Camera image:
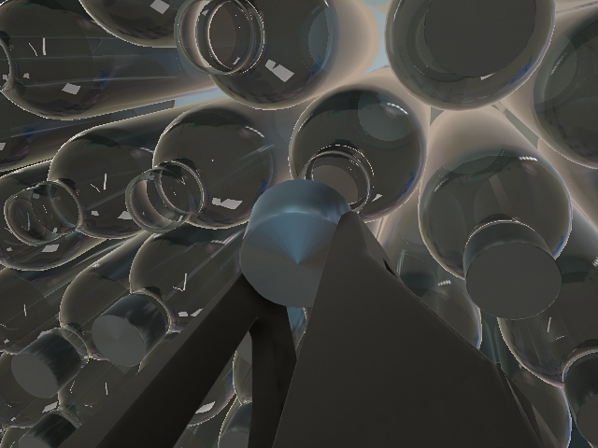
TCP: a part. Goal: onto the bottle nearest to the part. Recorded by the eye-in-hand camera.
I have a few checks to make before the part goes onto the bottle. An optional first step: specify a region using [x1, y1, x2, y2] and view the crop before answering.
[210, 140, 400, 330]
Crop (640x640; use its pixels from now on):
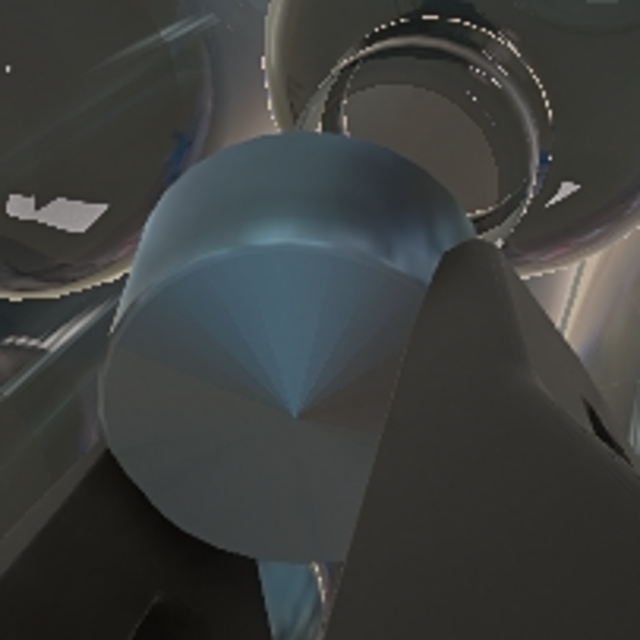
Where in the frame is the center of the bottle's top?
(399, 180)
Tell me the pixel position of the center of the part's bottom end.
(310, 291)
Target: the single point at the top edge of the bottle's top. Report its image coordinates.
(403, 61)
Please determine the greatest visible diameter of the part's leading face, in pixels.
354
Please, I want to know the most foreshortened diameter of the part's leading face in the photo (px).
299
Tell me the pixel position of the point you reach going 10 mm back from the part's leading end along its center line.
(301, 361)
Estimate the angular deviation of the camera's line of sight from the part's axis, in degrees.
32
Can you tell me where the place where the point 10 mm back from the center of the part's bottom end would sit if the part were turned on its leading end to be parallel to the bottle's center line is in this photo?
(274, 340)
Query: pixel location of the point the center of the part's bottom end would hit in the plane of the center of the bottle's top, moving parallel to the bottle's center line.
(406, 160)
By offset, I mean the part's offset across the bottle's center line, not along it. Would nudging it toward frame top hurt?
Yes
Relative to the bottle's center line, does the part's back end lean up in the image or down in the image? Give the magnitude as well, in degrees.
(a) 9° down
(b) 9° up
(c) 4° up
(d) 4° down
a
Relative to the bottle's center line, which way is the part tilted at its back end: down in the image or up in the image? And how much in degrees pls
9° down
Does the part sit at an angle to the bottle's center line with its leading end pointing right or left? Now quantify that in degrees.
12° left
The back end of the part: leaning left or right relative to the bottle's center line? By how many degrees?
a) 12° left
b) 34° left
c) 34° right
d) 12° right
d
